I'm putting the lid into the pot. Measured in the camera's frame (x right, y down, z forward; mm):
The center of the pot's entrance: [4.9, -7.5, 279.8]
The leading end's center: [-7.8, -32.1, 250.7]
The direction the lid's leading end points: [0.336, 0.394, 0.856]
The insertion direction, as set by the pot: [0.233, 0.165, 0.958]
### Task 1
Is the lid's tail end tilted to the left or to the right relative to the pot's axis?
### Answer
Left
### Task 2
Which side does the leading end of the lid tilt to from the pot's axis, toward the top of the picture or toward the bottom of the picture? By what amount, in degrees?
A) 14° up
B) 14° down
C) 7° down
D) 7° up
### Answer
B
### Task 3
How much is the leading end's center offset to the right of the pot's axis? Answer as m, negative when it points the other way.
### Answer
-0.005
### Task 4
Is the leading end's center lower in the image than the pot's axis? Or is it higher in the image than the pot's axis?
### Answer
Higher
